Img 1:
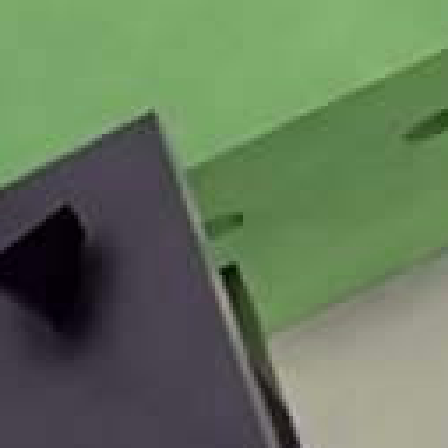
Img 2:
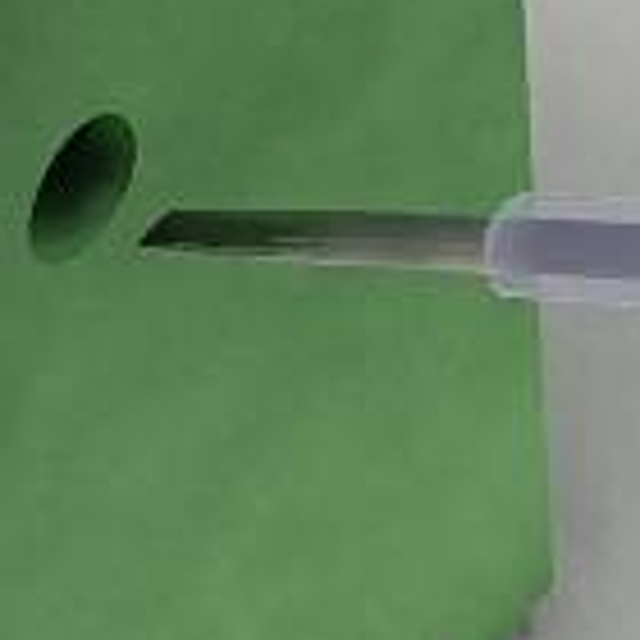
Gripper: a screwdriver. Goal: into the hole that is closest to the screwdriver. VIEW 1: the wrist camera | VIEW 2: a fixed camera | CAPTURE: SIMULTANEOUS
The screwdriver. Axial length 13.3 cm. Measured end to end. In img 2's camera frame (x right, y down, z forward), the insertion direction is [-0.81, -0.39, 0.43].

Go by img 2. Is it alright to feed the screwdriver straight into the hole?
No. Tilt the screwdriver's tail end 16.4° down in the image and 14.8° away from the camera, pivoting on its leading end. Then slide it straight in.
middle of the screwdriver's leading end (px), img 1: (223, 267)
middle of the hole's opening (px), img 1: (211, 230)
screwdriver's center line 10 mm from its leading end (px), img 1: (248, 336)
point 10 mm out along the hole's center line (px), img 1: (239, 309)
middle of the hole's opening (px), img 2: (82, 191)
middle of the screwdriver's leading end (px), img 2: (155, 227)
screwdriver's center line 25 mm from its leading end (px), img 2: (551, 247)
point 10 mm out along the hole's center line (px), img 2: (241, 264)
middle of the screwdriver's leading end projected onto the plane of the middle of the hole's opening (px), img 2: (81, 193)
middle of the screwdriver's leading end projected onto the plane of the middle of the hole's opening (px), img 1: (210, 230)

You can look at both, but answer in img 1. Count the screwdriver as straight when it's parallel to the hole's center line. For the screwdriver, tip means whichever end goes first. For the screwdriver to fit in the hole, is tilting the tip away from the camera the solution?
No
